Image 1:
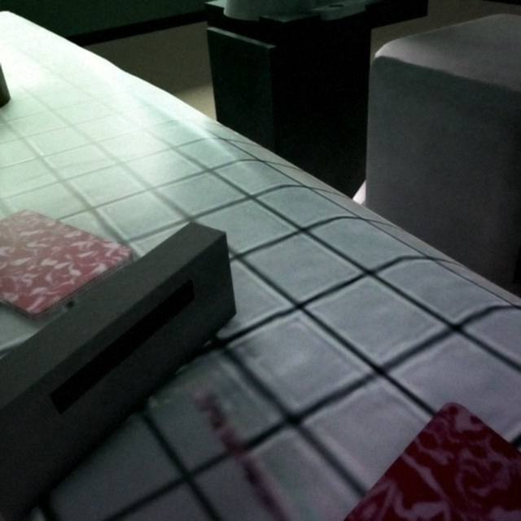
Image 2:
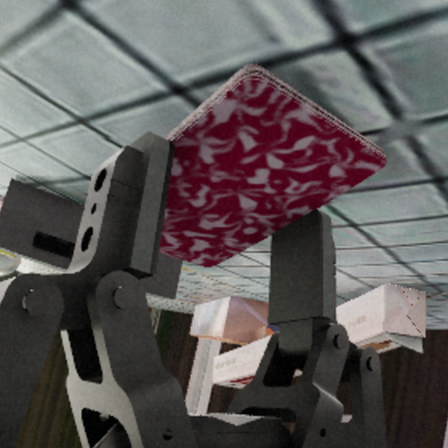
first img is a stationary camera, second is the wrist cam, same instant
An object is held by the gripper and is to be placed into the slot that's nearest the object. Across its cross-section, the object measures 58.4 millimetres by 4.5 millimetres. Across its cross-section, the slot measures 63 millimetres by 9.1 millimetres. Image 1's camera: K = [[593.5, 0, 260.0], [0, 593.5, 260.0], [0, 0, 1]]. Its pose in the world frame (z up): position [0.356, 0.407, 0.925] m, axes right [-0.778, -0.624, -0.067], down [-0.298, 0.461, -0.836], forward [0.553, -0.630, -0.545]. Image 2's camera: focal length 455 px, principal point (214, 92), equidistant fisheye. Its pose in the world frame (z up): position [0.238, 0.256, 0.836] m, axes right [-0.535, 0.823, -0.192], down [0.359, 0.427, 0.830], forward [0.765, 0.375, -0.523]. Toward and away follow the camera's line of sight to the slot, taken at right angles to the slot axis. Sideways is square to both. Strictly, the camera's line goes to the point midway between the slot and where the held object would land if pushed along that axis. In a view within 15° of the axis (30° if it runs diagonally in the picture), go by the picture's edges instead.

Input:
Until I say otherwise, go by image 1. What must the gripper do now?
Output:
Tilt the object's tail end 18.1° toward the top of the picture and 10.0° to the near side, pivoting on its leading end. Shift the object 0.003 m toward the top of the picture and 0.002 m to the far side. Then push it straight in.
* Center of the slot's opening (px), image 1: (131, 340)
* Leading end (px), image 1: (387, 470)
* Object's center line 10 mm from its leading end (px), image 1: (421, 500)
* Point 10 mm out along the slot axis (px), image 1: (154, 351)
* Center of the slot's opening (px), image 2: (87, 256)
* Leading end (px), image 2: (148, 243)
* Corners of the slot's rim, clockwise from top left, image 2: (36, 230), (141, 264), (138, 279), (31, 245)
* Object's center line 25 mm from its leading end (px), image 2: (187, 218)
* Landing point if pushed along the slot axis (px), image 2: (93, 258)
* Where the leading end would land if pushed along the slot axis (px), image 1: (123, 346)

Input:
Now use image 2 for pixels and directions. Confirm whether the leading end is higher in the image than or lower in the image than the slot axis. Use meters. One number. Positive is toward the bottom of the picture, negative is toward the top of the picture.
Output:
0.001

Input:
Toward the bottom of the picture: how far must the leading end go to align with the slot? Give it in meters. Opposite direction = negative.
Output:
-0.001
